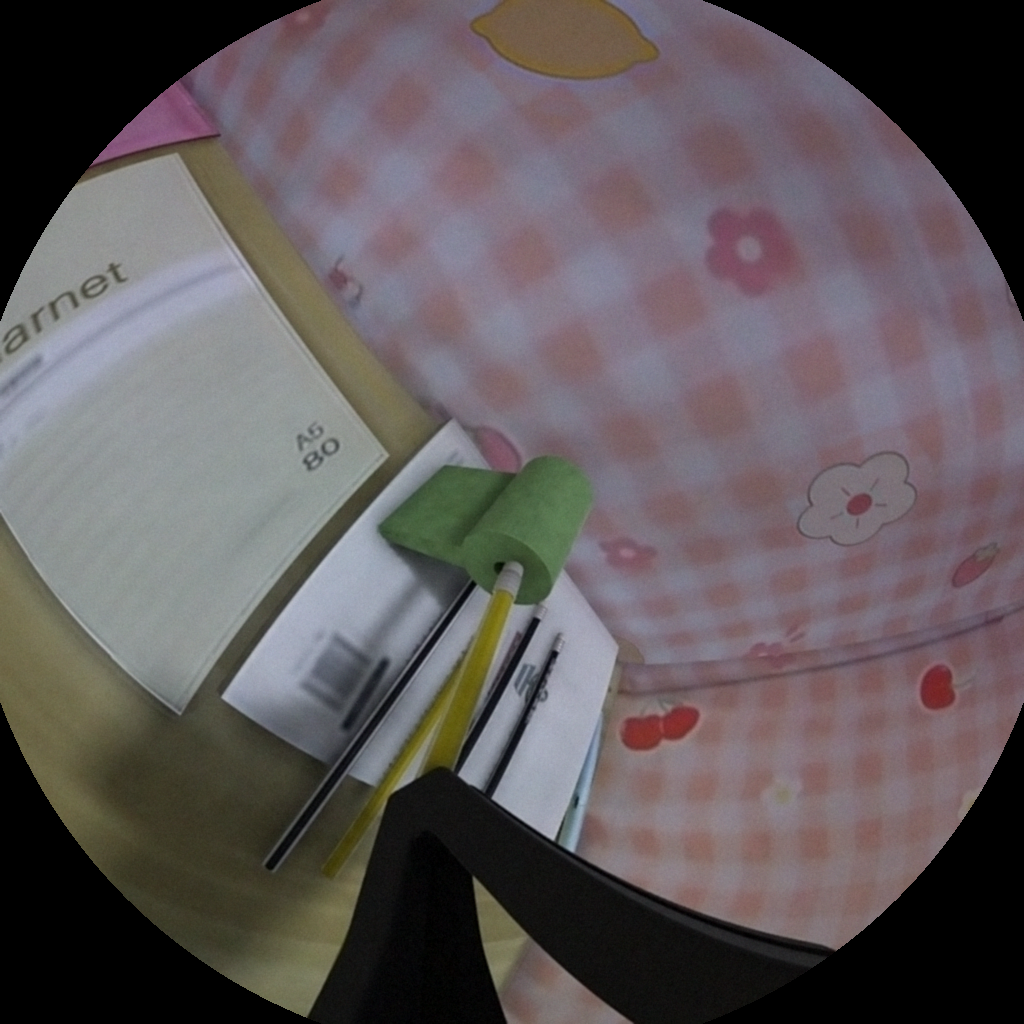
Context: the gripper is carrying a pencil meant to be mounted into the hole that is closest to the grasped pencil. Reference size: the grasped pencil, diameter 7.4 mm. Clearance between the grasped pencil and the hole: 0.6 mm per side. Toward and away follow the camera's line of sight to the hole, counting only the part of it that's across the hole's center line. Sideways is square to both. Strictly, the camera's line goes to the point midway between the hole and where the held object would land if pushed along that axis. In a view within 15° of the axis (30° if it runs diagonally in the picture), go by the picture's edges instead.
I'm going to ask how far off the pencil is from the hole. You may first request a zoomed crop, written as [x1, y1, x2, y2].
[440, 540, 560, 660]
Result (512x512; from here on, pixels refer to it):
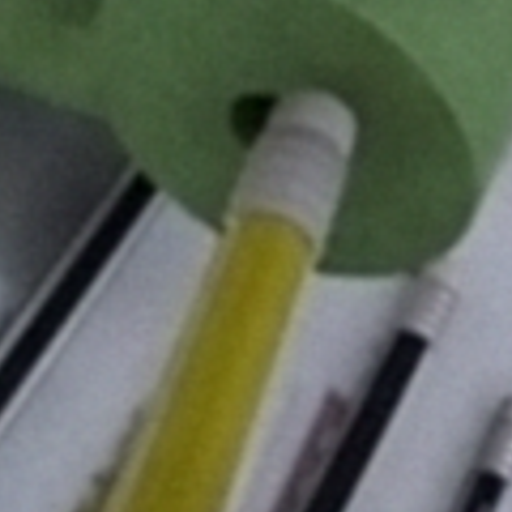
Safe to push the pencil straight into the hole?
No. Tilt the pencil's tail end 7 deg left and 11 deg away from the camera, pivoting on its leading end. Shift the pencil 0.21 cm left and 0.58 cm away from the camera. Then push it straight in.
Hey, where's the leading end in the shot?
(316, 118)
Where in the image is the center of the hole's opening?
(275, 132)
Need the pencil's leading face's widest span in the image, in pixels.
85 px
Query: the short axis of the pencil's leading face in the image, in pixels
63 px
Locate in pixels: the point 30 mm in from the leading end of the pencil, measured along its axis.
(208, 403)
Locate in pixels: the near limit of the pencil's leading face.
(332, 90)
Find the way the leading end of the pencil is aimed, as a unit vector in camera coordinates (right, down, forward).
[0.23, -0.50, 0.83]
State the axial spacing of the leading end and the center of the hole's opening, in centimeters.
0.12 cm
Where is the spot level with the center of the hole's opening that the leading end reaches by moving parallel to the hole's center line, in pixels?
(322, 108)
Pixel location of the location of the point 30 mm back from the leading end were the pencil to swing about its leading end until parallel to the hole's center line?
(132, 411)
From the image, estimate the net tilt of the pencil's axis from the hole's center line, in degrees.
13 deg
